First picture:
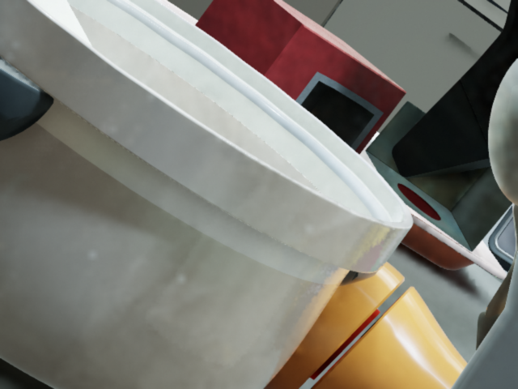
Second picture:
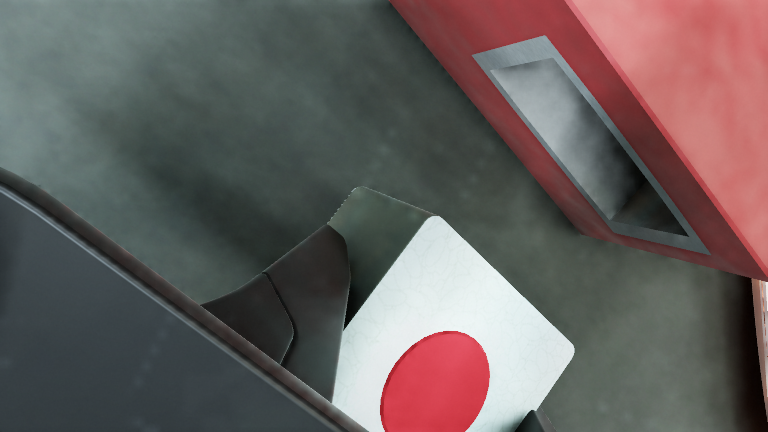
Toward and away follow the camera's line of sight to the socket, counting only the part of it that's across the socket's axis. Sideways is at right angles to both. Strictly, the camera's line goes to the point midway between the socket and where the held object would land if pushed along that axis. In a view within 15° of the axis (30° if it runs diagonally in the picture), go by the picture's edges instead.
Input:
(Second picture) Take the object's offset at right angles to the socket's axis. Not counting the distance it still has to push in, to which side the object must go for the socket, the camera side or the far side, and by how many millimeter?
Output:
To the far side, 11 mm.
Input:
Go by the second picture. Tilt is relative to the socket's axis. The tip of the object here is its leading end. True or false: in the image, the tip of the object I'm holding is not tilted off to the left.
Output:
False
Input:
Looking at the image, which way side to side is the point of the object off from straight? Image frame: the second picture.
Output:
Left
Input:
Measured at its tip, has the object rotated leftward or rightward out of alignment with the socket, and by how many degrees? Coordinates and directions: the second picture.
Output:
Leftward, 7.9°
